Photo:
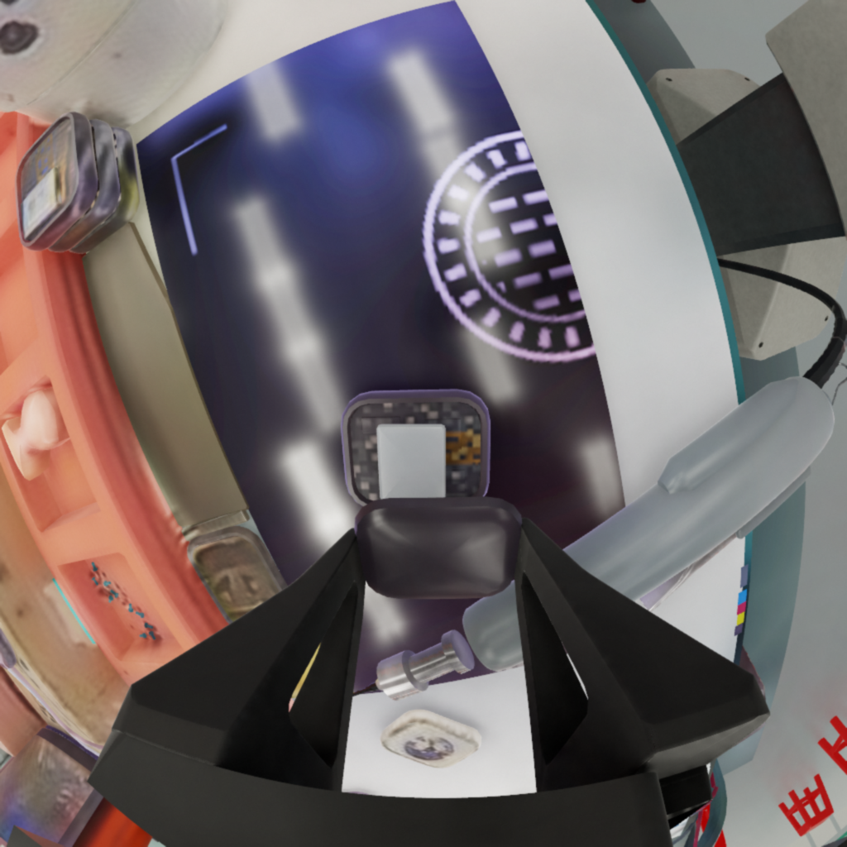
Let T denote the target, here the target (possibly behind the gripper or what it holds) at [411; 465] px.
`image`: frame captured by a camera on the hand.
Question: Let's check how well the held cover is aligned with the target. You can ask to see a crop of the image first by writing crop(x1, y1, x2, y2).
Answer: crop(340, 370, 620, 650)
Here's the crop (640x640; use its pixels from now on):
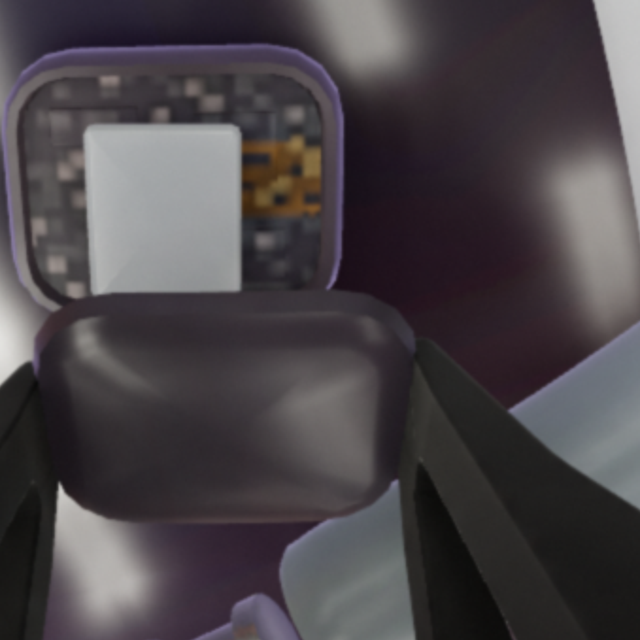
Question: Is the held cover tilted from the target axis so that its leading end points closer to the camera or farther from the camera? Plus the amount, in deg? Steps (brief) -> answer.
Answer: If it were straight, the held cover would be seen about 31° from end-on
It's seen about 44° from end-on
Its back end leans 44 - 31 = 13° farther from the camera, so its leading end points closer to the camera
=> Closer, 13°
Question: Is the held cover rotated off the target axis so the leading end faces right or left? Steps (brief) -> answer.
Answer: Leading end at (225, 410)
10 mm back along its center line: (225, 472)
If it were straight, that would be at (222, 457)
The difference has a component of 4.9 px right
At about 9.28 px/mm, that's 4.9 / 9.28 = 0.5 mm
Its back end leans asin(0.5 / 10) = 3° that way, so its leading end points left
=> Left
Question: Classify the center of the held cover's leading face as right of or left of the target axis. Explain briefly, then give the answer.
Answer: Leading end at (225, 410), target at (162, 219)
Gap along the axis ≈ 18.8 mm
Pushed straight on, it lands at (228, 338)
Its miss has a component of 81.3 px right
Scale that way ≈ 7.64 px/mm
Offset = 81.3 / 7.64 = 10.6 mm
=> Right
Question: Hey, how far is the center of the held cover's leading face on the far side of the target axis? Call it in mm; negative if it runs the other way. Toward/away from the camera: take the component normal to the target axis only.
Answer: 15.7
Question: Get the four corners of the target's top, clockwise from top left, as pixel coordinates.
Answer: (80, 127), (241, 128), (241, 305), (89, 303)
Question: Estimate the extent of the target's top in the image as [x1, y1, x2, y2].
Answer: [80, 127, 241, 305]
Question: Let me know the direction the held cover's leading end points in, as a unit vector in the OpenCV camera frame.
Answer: [0.03, -0.45, 0.89]
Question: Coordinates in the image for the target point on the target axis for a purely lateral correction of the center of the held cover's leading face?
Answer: (148, 276)
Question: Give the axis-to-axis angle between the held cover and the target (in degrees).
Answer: 13°
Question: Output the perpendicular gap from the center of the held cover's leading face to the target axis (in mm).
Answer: 18.9 mm
